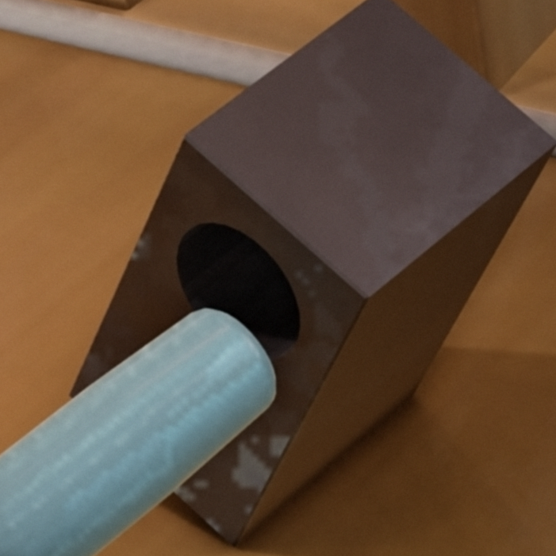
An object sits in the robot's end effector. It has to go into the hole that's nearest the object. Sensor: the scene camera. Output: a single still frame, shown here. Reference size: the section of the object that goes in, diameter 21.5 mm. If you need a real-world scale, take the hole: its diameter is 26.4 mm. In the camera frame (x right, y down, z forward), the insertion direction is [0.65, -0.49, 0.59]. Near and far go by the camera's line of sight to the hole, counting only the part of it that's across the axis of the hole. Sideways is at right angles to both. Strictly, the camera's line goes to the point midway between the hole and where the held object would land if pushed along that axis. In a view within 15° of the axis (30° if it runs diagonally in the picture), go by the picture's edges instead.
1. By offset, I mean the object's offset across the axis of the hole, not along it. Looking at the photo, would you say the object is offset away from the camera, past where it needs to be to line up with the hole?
No

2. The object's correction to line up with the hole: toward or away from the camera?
Away

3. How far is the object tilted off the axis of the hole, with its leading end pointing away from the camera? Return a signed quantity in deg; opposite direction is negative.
-12
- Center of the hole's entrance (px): (237, 291)
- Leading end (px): (241, 351)
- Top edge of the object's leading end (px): (205, 305)
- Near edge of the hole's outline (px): (275, 261)
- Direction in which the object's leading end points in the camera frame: [0.73, -0.55, 0.41]
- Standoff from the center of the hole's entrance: 16 mm
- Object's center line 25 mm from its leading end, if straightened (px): (142, 430)
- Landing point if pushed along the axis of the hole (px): (302, 301)
